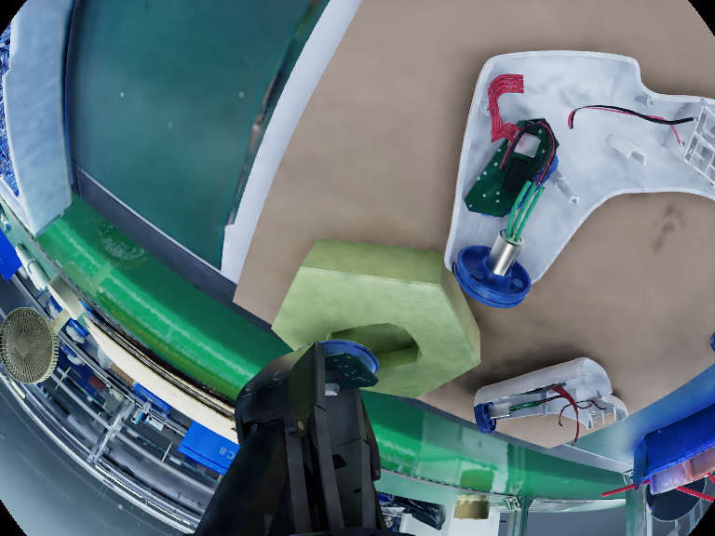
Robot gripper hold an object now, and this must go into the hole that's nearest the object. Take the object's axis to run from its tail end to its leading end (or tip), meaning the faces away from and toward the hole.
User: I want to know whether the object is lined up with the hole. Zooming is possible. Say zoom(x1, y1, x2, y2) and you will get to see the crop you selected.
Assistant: zoom(260, 270, 510, 520)
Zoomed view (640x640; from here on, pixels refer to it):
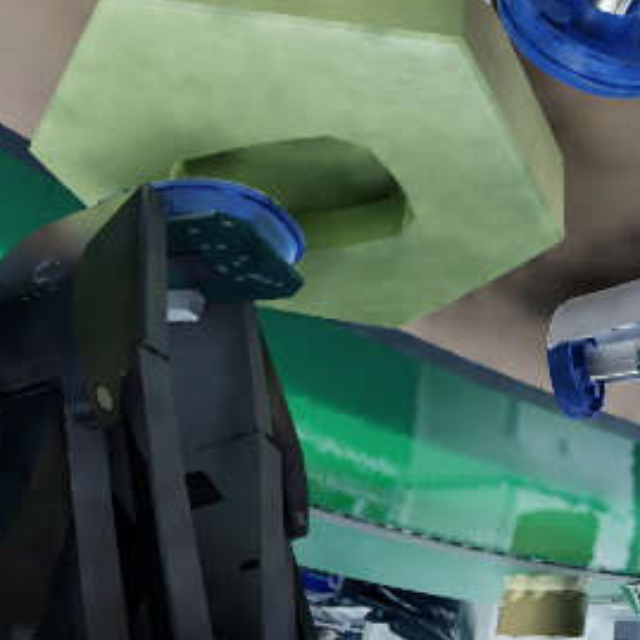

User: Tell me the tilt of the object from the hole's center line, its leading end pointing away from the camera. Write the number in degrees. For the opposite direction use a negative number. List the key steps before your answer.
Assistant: If it were straight, the object would be seen about 60° from end-on
It's seen about 59° from end-on
Its tail end leans 60 - 59 = 1° closer to the camera, so its leading end points farther from the camera
Answer: 1

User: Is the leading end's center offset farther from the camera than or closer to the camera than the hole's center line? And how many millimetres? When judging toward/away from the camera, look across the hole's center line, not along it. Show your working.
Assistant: Leading end at (195, 223), hole at (281, 203)
Gap along the axis ≈ 4.8 mm
Pushed straight in, it lands at (201, 205)
Its miss has a component of 25.8 px farther from the camera
Scale that way ≈ 2.6 px/mm
Offset = 25.8 / 2.6 = 9.9 mm
Answer: 9.9 mm farther

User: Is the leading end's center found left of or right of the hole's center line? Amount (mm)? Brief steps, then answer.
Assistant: Leading end at (195, 223), hole at (281, 203)
Gap along the axis ≈ 4.8 mm
Pushed straight in, it lands at (201, 205)
Its miss has a component of 74.9 px left
Scale that way ≈ 4.9 px/mm
Offset = 74.9 / 4.9 = 15.3 mm
Answer: 15.3 mm left
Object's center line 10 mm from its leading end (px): (180, 263)
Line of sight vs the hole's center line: 57°
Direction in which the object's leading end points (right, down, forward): [0.25, -0.61, 0.75]
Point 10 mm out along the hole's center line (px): (269, 244)
